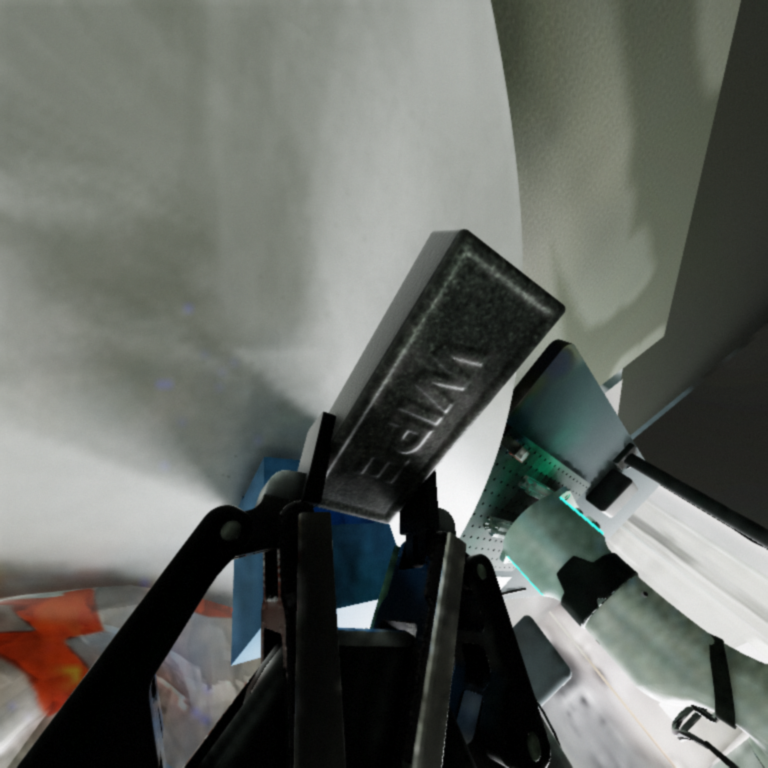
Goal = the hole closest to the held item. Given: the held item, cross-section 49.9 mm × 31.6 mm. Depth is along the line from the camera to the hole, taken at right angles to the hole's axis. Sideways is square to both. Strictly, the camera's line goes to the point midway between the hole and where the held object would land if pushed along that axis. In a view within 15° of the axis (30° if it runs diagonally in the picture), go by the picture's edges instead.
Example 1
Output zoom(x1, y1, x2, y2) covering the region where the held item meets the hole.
zoom(210, 110, 660, 560)
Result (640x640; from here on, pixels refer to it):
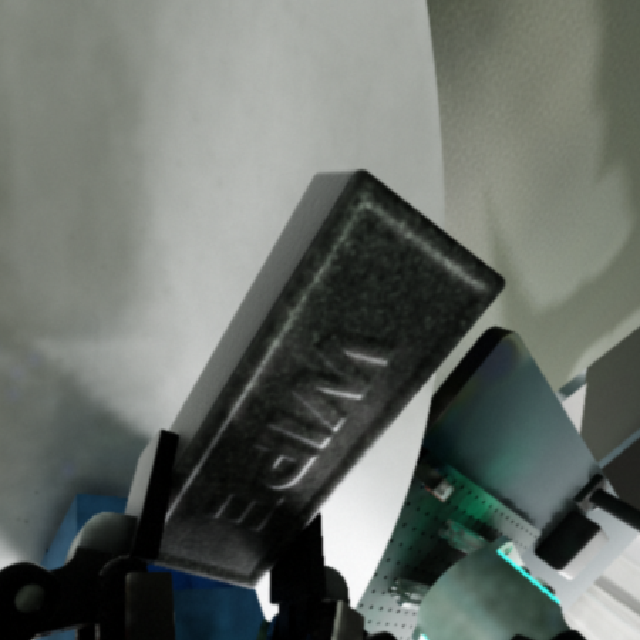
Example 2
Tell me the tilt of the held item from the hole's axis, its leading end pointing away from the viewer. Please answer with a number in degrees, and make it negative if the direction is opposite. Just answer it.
-3.3
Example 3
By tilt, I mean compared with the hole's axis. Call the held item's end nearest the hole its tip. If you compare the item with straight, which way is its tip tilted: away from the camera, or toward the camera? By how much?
Toward the camera, 3.3 degrees
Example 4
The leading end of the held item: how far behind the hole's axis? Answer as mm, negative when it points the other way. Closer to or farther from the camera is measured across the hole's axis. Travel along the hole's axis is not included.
-11.1
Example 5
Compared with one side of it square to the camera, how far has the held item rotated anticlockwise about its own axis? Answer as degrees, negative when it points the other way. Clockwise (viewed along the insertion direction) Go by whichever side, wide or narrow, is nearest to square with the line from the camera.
28.1
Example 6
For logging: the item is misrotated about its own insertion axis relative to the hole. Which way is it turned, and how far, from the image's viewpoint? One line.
clockwise 14.1 degrees
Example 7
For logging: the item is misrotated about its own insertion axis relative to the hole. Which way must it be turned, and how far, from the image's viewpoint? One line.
counterclockwise 14.1 degrees
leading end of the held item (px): (192, 540)
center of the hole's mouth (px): (173, 550)
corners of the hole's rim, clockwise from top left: (109, 513), (215, 520), (236, 587), (115, 592)
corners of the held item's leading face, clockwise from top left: (133, 490), (243, 525), (255, 592), (121, 560)
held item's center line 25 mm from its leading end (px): (224, 492)
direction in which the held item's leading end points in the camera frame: [-0.50, 0.79, 0.35]
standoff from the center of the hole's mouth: 22.2 mm
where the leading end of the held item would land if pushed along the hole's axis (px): (166, 574)
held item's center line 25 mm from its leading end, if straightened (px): (224, 495)
